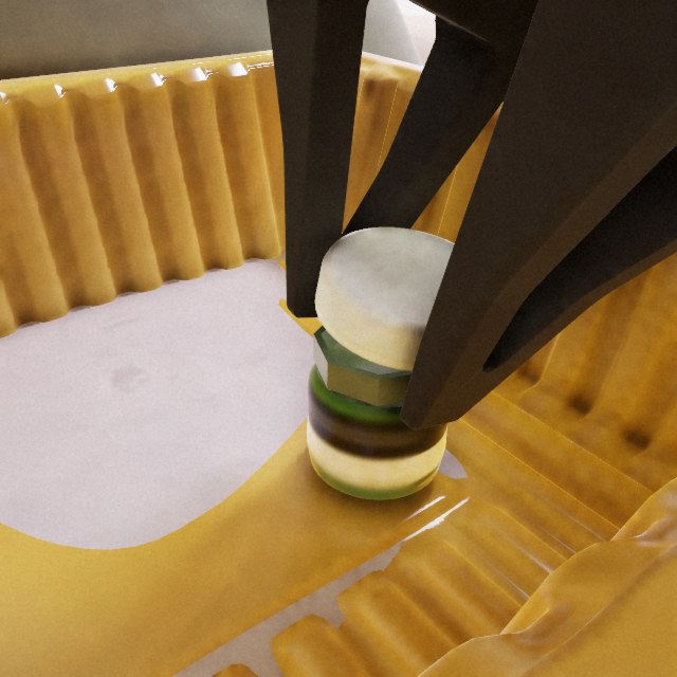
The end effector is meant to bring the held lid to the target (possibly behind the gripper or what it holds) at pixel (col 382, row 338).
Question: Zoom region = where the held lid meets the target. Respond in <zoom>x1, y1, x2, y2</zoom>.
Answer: <zoom>270, 200, 550, 480</zoom>
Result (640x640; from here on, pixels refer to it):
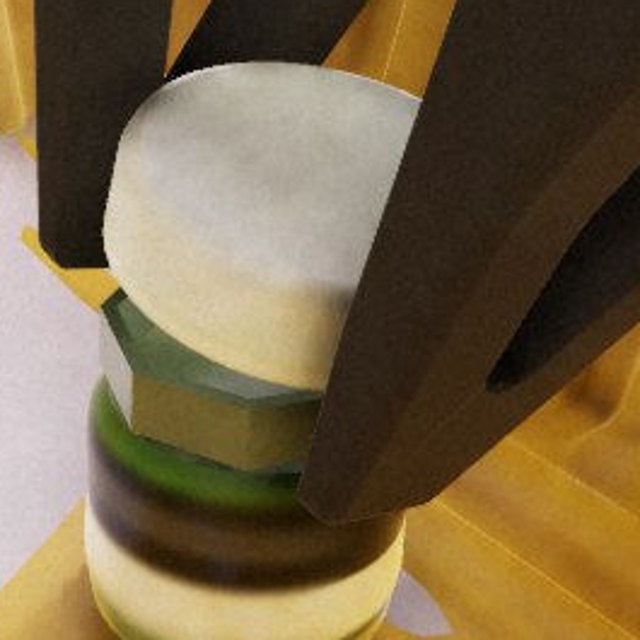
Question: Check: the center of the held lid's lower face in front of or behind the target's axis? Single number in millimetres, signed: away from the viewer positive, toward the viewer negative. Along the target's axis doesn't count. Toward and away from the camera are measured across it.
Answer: -3.2
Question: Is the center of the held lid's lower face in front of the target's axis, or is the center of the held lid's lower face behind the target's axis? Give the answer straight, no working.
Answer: in front
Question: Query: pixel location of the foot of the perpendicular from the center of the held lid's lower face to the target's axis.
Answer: (261, 235)
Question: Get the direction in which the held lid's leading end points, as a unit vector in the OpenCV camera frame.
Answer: [-0.16, 0.76, 0.64]
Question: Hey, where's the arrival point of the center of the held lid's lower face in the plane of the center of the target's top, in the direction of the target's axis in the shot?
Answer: (295, 338)
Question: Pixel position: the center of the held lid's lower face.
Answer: (301, 257)
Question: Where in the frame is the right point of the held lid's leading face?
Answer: (497, 295)
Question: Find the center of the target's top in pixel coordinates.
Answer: (257, 315)
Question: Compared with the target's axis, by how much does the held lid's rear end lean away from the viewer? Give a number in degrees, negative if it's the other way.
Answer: -6
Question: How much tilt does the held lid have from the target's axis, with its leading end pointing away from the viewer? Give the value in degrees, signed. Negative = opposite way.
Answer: +6
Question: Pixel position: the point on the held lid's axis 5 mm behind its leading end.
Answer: (315, 208)
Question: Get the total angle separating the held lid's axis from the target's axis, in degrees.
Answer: 11 deg
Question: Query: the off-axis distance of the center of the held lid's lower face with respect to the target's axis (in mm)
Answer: 4.6 mm
